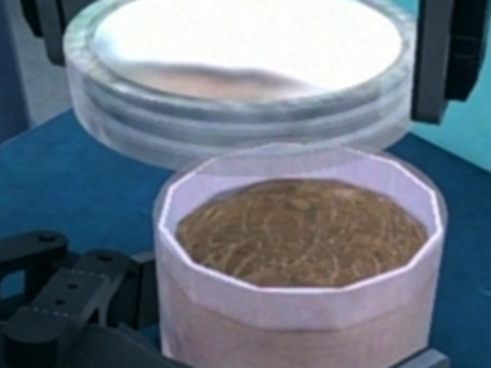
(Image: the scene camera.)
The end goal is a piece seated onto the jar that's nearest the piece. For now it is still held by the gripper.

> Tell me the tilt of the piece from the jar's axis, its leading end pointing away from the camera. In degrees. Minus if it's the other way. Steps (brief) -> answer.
If it were straight, the piece would be seen about 66° from end-on
It's seen about 65° from end-on
Its top leans 66 - 65 = 1° toward the camera, so its leading end points away from the camera
Final answer: 1

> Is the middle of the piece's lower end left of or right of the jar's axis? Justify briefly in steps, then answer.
Leading end at (252, 89), jar at (306, 208)
Gap along the axis ≈ 34.2 mm
Pushed straight on, it lands at (256, 209)
Its miss has a component of 49.9 px left
Scale that way ≈ 3.75 px/mm
Offset = 49.9 / 3.75 = 13.3 mm
Final answer: Left

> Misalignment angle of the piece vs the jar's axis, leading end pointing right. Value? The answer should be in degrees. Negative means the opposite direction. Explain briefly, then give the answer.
Leading end at (252, 89)
10 mm back along its center line: (250, 49)
If it were straight, that would be at (250, 49)
The difference has a component of 0.2 px right
At about 4.27 px/mm, that's 0.2 / 4.27 = 0.0 mm
Its top leans asin(0.0 / 10) = 0° that way
Final answer: 0
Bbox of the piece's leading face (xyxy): [73, 25, 422, 176]
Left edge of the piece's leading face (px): (75, 87)
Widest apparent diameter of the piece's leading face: 350 px
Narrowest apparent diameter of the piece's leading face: 151 px
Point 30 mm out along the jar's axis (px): (306, 105)
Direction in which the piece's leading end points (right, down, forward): [-0.05, 0.79, 0.61]
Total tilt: 1°
